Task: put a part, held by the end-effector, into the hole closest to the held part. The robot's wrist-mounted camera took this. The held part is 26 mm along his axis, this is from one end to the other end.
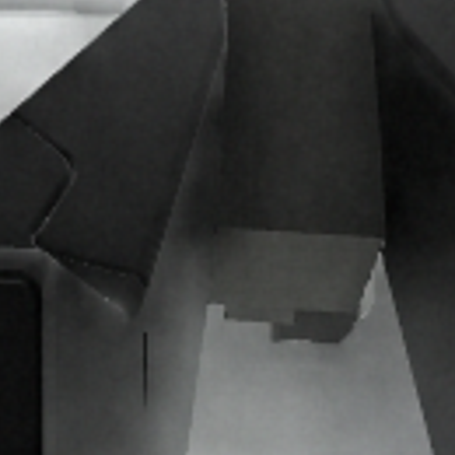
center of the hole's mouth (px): [320, 245]
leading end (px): [270, 232]
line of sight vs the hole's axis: 12°
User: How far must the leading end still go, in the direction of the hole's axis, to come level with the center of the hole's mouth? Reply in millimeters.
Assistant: Unclear from nearly end-on: about 4 to 20 mm. A side view would settle it.
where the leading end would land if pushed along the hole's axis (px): [260, 259]
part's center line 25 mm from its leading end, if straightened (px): [294, 169]
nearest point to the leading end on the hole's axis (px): [337, 216]
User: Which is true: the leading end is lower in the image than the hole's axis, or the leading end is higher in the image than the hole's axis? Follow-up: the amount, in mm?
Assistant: lower, 1.4 mm
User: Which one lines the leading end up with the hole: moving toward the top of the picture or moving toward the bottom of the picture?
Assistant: up
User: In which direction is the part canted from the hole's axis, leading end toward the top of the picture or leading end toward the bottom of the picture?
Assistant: down
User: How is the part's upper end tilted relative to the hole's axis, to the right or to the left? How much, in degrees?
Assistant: right, 1°
